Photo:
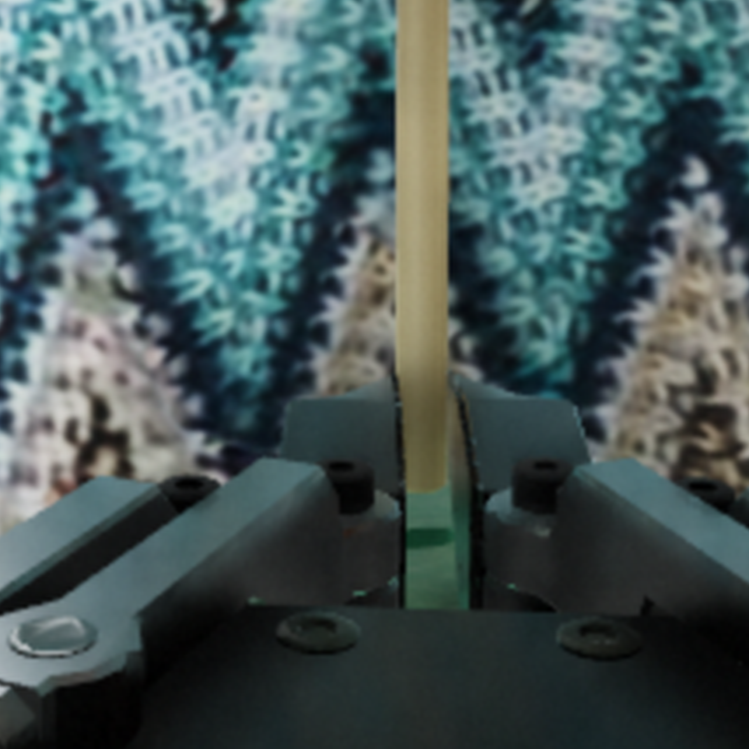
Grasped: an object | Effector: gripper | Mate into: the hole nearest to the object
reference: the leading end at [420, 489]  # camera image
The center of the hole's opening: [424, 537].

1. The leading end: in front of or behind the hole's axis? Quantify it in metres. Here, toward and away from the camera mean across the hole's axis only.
0.003 m behind
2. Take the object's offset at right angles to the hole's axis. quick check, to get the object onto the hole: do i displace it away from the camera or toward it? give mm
toward the camera, 3 mm
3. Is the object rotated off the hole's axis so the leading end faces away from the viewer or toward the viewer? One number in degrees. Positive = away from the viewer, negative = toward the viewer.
-3
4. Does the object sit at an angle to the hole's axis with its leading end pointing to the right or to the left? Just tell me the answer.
left
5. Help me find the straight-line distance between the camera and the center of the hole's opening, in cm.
23.1 cm
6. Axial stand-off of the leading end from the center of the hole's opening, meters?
0.005 m
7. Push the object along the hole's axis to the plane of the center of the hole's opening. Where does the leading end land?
[423, 528]
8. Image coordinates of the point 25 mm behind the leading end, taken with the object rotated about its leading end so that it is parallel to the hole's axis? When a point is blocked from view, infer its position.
[404, 280]
